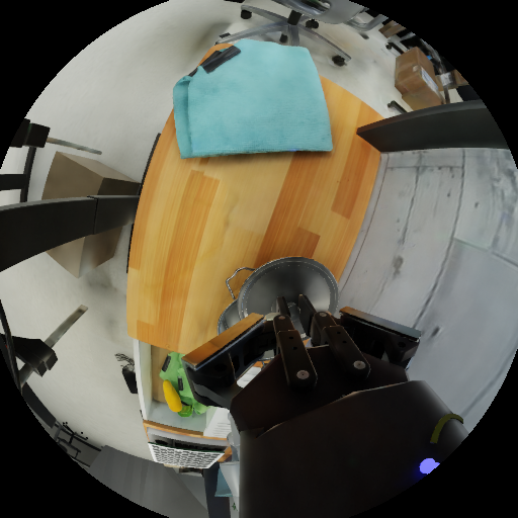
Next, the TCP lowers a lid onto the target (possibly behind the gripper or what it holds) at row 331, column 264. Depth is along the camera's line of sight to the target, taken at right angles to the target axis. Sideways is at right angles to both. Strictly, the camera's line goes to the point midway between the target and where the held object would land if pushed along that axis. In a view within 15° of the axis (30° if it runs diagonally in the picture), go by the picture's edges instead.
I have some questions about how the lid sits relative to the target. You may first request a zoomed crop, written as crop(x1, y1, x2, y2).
crop(160, 170, 390, 400)
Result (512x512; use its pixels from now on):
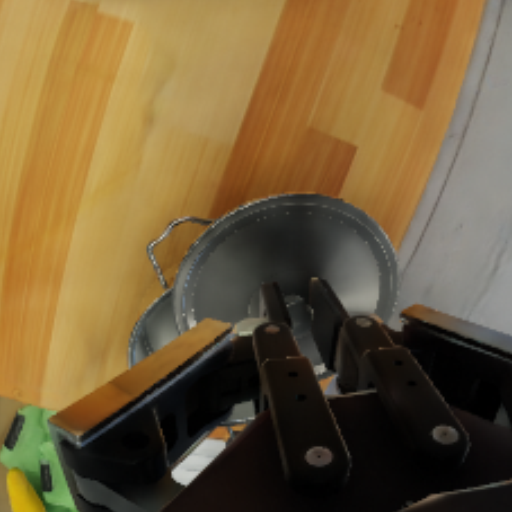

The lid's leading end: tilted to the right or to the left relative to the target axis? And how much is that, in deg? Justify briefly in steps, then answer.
Leading end at (289, 301)
10 mm back along its center line: (293, 315)
If it were straight, that would be at (296, 314)
The difference has a component of 3.3 px to the left
At about 2.47 px/mm, that's 3.3 / 2.47 = 1.3 mm
Its back end leans asin(1.3 / 10) = 7° that way, so its leading end points to the right
So: Right, 7°

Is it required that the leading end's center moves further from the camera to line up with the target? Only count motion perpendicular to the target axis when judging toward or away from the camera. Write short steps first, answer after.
Leading end at (289, 301), target at (232, 359)
Gap along the axis ≈ 7.9 mm
Pushed straight on, it lands at (284, 292)
Its miss has a component of 42.2 px nearer to the camera
Scale that way ≈ 1.73 px/mm
Offset = 42.2 / 1.73 = 24.4 mm
So: Yes

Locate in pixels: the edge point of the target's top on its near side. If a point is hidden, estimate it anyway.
(193, 276)

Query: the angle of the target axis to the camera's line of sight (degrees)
40°

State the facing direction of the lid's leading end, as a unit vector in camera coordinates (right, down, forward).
[-0.02, -0.33, 0.94]

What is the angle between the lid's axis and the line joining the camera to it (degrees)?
35°

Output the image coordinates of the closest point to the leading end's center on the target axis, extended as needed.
(235, 369)
